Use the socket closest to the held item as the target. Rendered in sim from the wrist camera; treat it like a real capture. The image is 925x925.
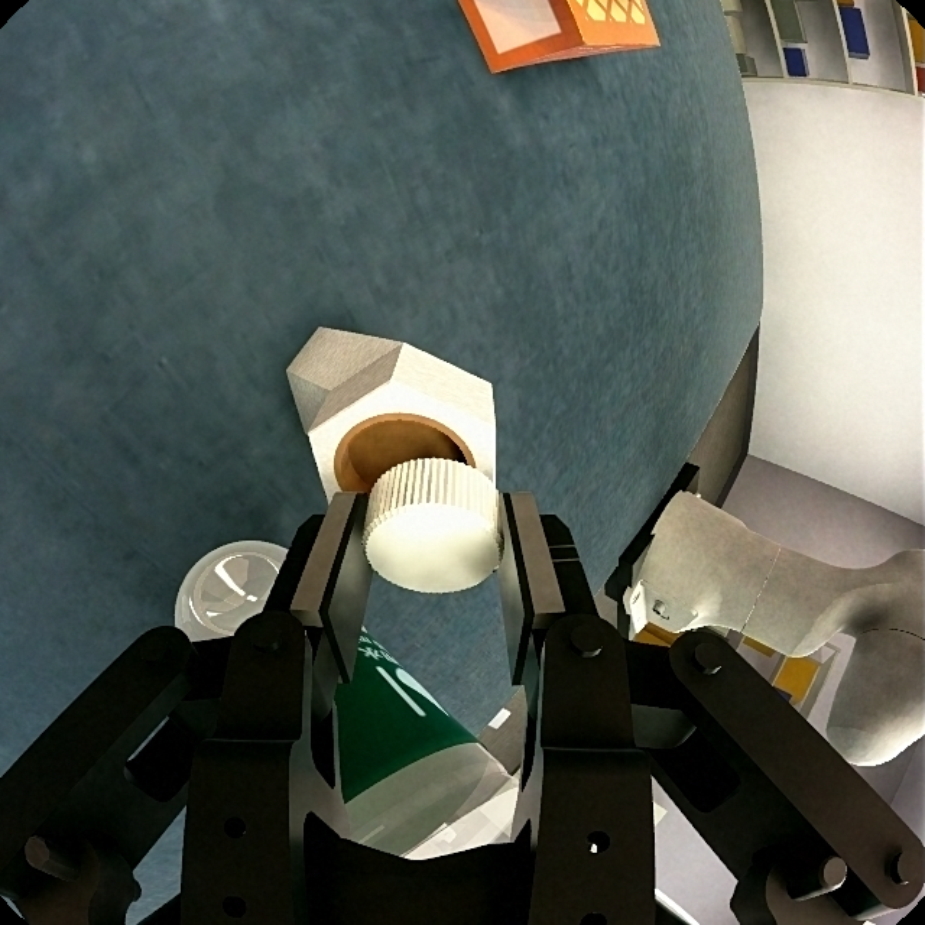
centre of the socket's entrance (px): x=404, y=475
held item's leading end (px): x=435, y=509
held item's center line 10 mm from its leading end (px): x=433, y=542
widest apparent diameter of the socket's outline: 129 px
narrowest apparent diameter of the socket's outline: 99 px
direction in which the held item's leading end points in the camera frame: [0.00, -0.64, 0.77]
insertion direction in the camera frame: [0.01, -0.61, 0.80]
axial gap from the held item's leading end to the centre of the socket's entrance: 11.8 mm
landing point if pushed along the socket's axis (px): x=438, y=476
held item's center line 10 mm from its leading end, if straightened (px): x=432, y=540
